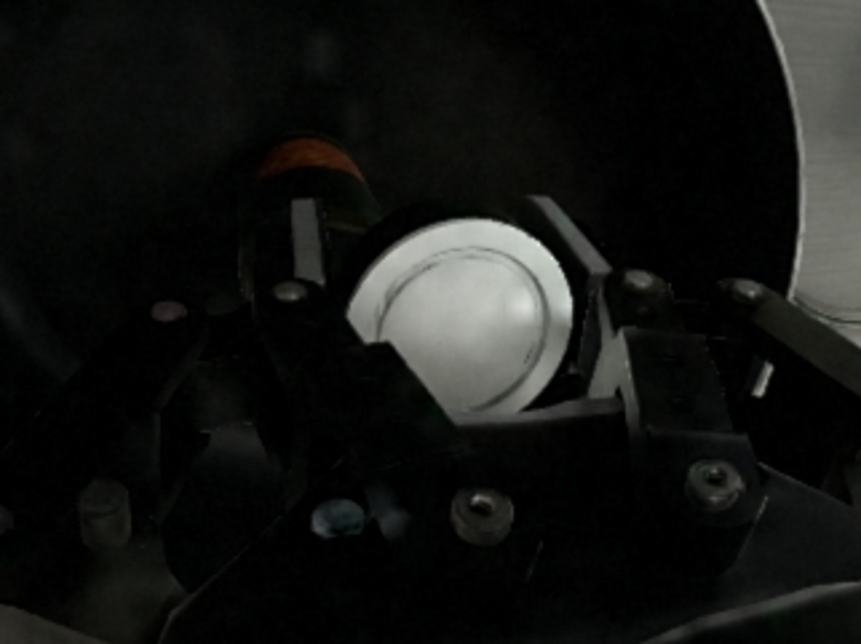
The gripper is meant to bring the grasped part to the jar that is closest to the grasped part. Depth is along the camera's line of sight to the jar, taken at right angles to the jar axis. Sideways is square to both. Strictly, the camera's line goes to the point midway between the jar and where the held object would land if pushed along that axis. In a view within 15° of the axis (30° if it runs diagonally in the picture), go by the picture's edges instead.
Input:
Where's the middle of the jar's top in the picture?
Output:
x=328, y=296

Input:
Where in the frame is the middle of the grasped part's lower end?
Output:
x=440, y=303

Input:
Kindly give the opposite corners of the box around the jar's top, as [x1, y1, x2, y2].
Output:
[248, 221, 406, 365]

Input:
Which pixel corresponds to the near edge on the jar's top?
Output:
x=299, y=227

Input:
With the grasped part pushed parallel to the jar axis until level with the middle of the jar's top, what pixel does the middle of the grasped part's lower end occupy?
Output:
x=402, y=235

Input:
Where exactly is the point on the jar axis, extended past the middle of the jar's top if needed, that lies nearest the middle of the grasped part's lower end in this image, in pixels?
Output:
x=348, y=375

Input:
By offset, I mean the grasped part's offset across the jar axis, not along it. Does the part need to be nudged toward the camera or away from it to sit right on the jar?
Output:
Away from it

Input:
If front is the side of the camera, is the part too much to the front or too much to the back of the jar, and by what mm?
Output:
Too much to the front, 7.1 mm.
